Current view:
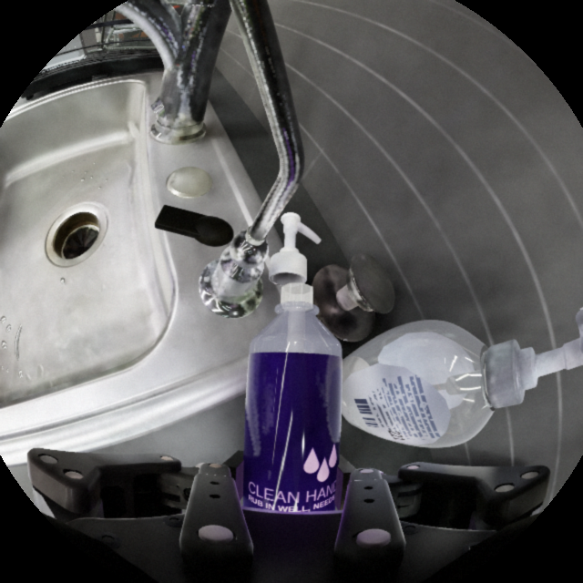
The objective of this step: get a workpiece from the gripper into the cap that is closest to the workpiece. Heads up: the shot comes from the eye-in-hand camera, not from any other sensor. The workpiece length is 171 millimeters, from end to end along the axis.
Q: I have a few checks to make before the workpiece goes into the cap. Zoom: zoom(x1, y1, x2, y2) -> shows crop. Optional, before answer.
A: zoom(190, 240, 370, 420)
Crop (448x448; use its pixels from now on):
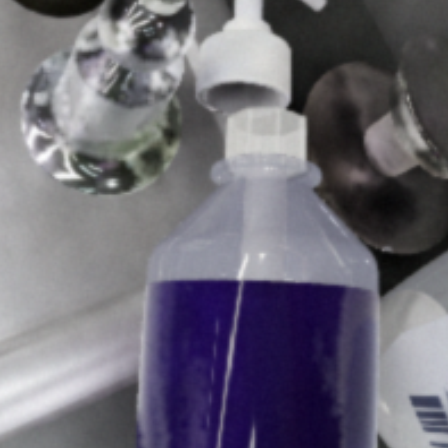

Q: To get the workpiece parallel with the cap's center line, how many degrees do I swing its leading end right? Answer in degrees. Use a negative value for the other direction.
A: 1

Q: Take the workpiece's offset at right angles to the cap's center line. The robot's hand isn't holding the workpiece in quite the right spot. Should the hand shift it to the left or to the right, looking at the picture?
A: It should shift it to the left.

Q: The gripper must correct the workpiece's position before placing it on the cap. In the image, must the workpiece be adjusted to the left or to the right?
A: To the left

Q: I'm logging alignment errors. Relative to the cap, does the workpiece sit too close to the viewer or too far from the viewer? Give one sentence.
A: It sits too close to the viewer.

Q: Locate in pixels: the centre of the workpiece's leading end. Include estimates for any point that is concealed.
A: (267, 123)

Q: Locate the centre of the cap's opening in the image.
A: (242, 99)

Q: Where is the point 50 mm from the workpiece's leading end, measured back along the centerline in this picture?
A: (259, 350)

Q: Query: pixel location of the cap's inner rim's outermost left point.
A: (203, 97)

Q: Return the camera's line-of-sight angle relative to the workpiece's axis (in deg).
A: 67°

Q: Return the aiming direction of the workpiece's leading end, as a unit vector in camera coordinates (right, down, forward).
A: [0.04, -0.92, 0.39]

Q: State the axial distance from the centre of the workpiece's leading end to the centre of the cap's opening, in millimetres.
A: 11.5 mm

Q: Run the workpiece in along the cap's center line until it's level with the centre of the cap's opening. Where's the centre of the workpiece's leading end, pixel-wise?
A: (269, 78)
